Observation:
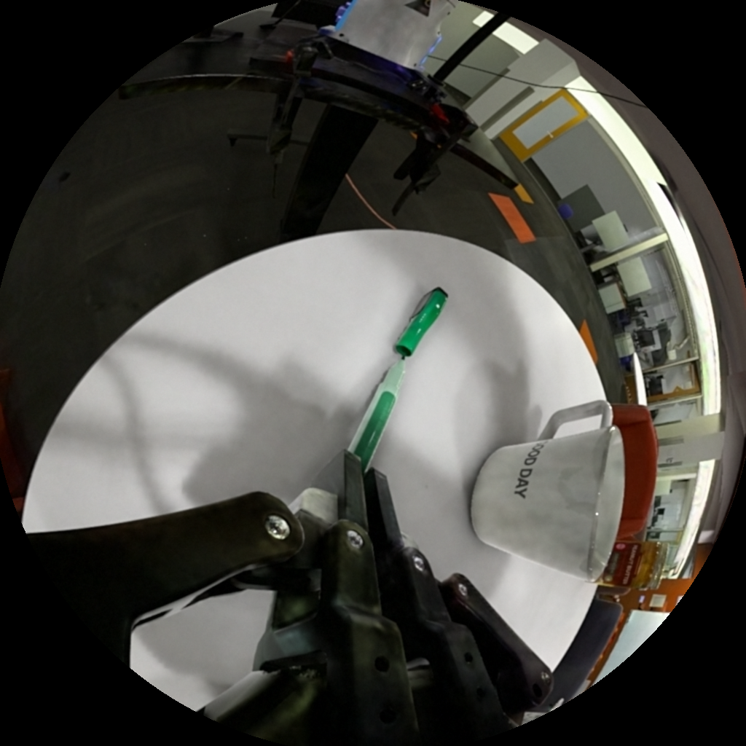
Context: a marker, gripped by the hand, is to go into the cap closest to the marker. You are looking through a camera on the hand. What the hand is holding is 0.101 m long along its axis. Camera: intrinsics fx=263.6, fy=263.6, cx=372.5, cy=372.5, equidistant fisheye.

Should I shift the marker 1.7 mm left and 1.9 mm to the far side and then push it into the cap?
No. That move goes the wrong way. Tilt the marker's rear end 4.5° left and 14.1° to the far side, pivoting on its leading end. Shift the marker 1.7 mm left and 1.9 mm to the near side. Then slide it straight in.

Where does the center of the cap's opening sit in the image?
x=403, y=350

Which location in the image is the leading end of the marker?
x=404, y=355

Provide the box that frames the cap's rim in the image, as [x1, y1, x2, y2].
[396, 345, 411, 356]

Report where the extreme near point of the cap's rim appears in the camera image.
x=405, y=347

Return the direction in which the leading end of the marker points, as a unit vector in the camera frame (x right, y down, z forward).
[0.37, -0.70, 0.61]

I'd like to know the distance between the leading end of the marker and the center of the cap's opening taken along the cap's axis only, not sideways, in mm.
0.9 mm

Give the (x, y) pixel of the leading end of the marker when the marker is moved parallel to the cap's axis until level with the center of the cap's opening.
x=405, y=354

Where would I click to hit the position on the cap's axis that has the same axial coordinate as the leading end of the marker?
x=403, y=352
